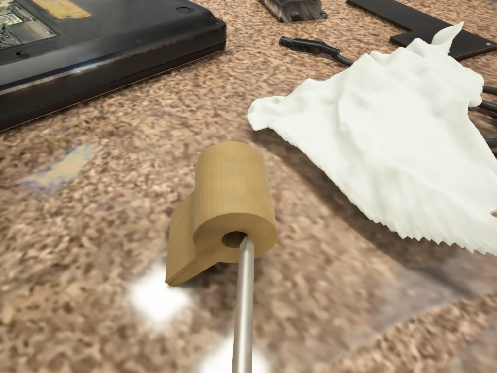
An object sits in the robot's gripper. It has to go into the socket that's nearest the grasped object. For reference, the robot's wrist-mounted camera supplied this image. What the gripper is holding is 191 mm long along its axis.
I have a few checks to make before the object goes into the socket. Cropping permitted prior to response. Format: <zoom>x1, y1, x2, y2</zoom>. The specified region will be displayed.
<zoom>170, 190, 330, 350</zoom>
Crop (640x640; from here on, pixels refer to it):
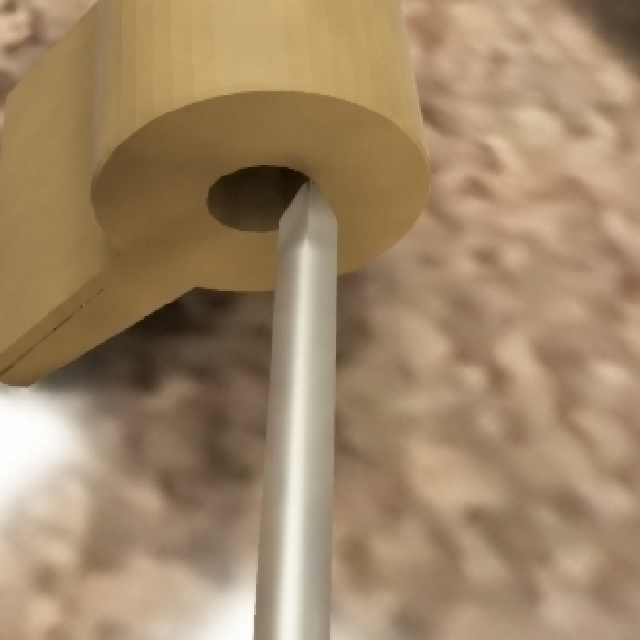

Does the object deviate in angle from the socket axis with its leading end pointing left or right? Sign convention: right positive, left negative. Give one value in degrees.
+6

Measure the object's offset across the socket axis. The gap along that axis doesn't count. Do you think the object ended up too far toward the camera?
Yes

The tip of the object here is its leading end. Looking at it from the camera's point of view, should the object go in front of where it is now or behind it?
behind

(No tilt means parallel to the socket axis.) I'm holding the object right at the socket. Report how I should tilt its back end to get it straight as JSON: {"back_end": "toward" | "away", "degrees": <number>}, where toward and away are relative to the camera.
{"back_end": "away", "degrees": 9}

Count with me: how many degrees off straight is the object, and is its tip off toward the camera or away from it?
9 degrees, away from the camera.
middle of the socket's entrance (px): [262, 199]
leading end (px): [310, 184]
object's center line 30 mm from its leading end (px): [299, 482]
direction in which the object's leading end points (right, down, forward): [0.02, -0.60, 0.80]
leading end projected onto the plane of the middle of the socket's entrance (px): [308, 171]
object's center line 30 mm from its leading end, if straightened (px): [342, 512]
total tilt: 10°
